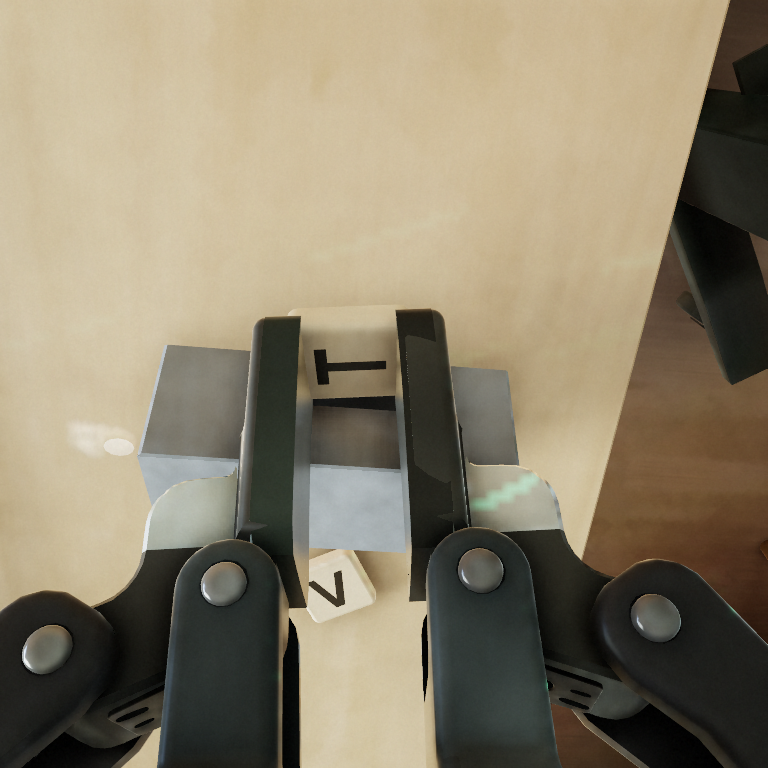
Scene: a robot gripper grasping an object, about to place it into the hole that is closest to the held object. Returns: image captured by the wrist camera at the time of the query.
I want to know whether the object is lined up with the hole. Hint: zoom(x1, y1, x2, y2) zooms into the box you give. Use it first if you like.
zoom(280, 270, 500, 490)
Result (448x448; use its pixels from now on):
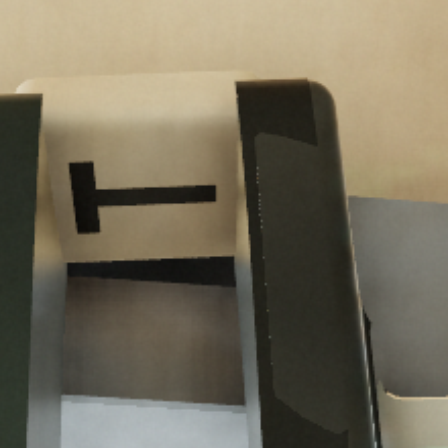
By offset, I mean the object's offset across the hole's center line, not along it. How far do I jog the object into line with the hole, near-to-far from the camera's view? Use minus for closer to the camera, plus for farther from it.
+4 mm
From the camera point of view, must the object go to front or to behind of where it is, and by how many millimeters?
To behind, 4 mm
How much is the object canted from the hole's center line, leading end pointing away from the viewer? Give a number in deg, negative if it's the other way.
1
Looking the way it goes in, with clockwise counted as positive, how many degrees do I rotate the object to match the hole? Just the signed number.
+3
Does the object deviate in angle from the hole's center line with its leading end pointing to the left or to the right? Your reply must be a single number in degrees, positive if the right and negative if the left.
7
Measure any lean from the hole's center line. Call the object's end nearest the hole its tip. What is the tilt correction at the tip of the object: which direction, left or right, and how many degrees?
Left, 7°
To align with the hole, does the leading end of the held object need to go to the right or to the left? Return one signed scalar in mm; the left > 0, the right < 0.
1
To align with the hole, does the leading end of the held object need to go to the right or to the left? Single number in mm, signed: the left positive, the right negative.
1
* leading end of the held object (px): (148, 244)
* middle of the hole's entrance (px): (131, 248)
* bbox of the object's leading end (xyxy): [36, 219, 261, 269]
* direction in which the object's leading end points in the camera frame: [0.00, 0.60, 0.80]
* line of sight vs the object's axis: 37 degrees
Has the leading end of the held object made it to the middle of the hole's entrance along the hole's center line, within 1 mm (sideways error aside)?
no
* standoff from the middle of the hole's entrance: 7 mm
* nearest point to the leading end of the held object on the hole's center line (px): (137, 200)
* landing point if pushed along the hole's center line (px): (142, 290)
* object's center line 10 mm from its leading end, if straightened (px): (158, 168)
